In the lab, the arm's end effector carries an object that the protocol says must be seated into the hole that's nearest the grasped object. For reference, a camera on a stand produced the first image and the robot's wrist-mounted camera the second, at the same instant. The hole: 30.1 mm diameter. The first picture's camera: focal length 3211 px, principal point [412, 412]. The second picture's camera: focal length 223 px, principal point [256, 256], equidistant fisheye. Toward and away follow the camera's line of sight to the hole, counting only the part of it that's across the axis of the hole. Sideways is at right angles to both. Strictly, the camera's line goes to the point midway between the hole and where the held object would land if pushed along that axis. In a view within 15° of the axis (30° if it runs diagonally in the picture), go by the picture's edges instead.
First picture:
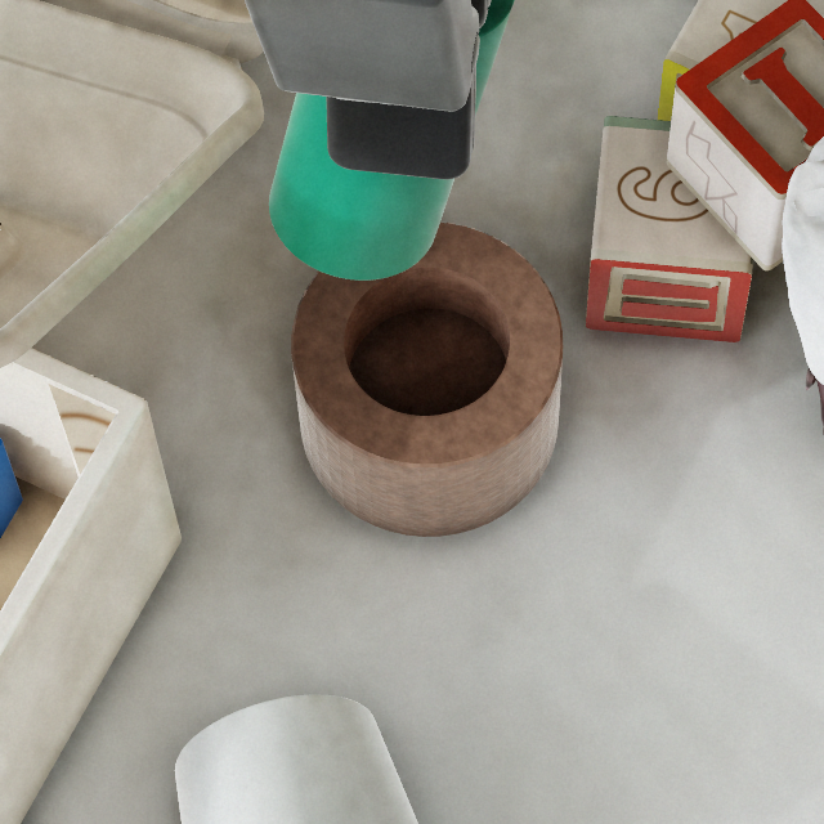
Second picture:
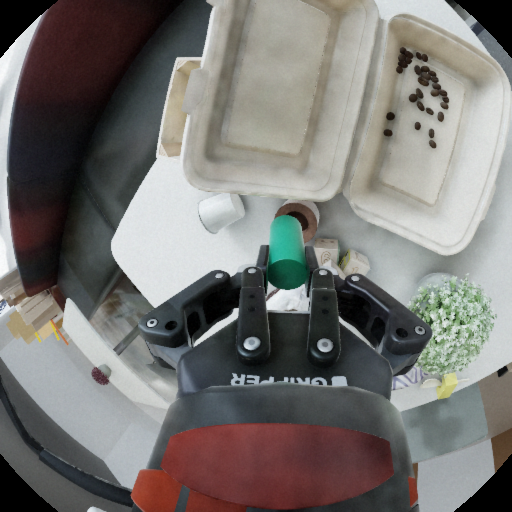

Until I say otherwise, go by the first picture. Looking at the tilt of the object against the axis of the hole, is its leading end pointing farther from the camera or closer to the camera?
closer
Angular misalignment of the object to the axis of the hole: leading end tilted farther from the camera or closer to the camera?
closer
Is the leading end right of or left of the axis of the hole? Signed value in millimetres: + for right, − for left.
-12
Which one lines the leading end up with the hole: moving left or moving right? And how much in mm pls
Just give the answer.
right, 12 mm
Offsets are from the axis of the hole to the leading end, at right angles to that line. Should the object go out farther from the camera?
No
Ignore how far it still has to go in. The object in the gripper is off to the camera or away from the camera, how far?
Away from the camera, 1 mm.
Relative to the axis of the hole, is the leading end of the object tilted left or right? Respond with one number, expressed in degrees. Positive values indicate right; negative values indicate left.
-12
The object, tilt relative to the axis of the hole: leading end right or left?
left
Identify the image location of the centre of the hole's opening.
[426, 340]
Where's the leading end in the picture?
[353, 213]
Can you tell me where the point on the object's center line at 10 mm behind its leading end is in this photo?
[363, 176]
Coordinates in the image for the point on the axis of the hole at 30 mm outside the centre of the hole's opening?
[424, 267]
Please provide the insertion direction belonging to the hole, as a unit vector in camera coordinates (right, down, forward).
[0.02, 0.40, 0.92]
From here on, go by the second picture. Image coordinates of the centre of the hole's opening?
[295, 224]
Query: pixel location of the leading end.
[285, 229]
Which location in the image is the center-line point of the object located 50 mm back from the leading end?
[286, 265]
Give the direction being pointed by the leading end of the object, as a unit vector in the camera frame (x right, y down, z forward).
[0.10, -0.60, 0.79]
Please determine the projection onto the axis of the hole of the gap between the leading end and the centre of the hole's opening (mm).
49 mm
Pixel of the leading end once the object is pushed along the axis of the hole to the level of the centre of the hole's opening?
[294, 214]
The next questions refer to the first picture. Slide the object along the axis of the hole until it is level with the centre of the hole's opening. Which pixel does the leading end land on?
[362, 336]
